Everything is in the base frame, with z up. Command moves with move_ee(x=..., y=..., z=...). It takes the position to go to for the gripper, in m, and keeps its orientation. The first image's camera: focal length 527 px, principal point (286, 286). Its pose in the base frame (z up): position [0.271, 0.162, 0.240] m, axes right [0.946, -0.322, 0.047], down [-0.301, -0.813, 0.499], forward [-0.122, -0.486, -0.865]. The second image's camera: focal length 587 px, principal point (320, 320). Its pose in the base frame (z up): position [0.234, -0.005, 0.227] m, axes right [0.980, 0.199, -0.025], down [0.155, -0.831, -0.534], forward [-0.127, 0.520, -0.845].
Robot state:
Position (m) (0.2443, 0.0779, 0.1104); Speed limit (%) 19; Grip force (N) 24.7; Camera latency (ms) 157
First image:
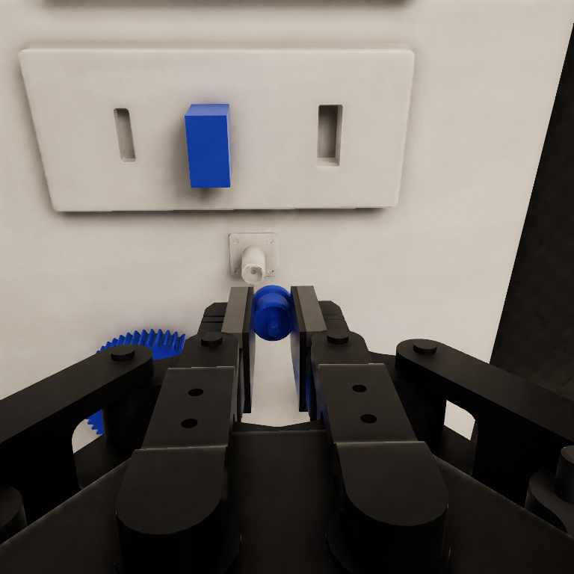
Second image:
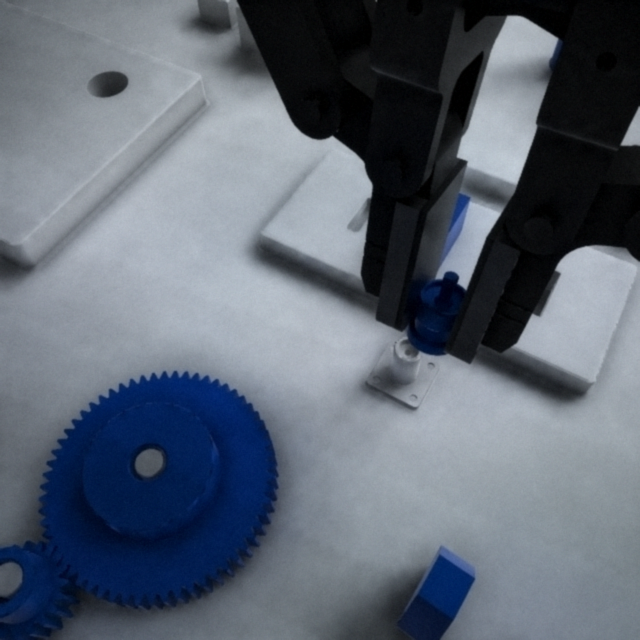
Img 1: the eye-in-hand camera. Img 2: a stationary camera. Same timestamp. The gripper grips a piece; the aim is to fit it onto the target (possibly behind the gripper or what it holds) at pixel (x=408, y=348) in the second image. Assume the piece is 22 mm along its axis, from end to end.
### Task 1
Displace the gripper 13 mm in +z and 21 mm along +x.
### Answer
move_ee(x=0.2653, y=0.0779, z=0.1234)
